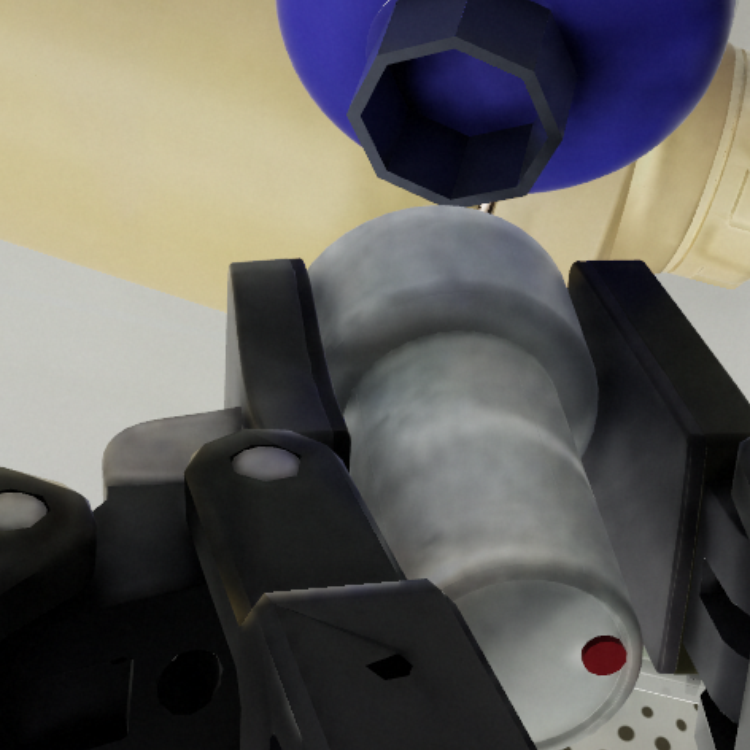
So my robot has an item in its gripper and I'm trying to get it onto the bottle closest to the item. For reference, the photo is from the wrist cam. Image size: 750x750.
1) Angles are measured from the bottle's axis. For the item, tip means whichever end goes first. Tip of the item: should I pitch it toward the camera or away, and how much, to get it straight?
Toward, 16.6°

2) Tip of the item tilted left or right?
Left

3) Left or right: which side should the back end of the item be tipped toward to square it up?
Left

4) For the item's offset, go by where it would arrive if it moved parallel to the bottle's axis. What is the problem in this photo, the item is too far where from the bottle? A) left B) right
B

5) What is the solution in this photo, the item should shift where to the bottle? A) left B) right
A

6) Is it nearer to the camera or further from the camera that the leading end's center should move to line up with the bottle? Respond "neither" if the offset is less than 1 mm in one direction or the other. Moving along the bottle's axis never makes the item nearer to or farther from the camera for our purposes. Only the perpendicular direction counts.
Nearer

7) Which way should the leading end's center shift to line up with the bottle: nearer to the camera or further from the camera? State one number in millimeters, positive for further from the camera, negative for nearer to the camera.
-4.7
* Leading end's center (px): (425, 332)
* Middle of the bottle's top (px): (452, 126)
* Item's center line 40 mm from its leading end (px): (516, 598)
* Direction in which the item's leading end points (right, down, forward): [-0.02, -0.45, 0.89]
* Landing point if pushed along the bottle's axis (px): (472, 168)
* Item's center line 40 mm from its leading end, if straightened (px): (331, 663)
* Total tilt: 23.8°
